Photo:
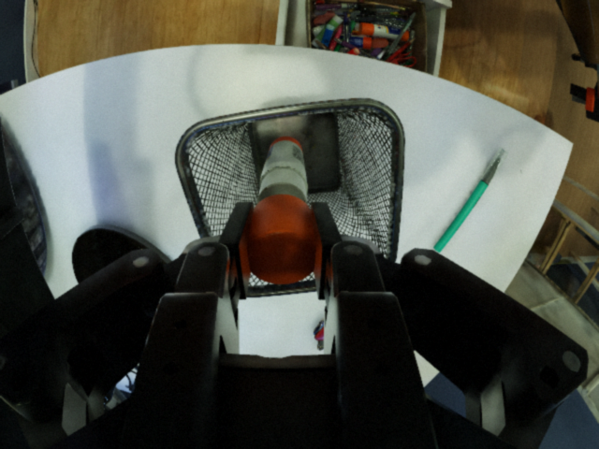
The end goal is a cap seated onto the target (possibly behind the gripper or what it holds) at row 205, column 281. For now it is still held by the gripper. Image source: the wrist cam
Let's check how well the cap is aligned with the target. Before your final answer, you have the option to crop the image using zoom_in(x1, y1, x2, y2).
zoom_in(210, 160, 330, 280)
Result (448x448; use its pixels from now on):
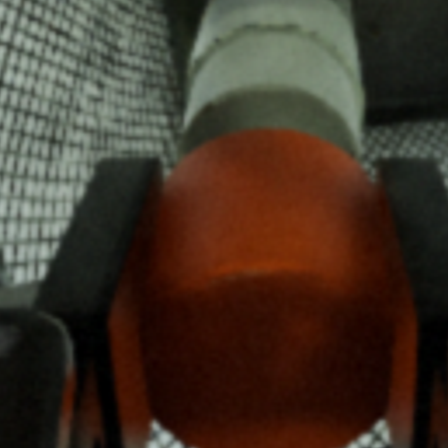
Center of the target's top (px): (267, 171)
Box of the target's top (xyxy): [174, 83, 361, 251]
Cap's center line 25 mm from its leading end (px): (265, 378)
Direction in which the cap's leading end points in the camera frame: [-0.04, -0.59, 0.81]
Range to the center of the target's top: 12.4 cm
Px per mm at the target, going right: 7.8
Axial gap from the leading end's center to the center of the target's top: 11.8 mm
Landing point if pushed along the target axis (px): (271, 182)
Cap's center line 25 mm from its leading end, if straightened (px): (262, 361)

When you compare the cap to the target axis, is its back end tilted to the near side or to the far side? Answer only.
Far side

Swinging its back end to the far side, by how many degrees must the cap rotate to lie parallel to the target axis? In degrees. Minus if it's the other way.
-4.8

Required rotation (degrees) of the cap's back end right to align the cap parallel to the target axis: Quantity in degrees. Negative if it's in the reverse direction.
-1.1

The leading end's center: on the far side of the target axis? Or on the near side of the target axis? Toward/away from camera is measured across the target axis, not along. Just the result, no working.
Far side
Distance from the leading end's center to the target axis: 1.7 mm
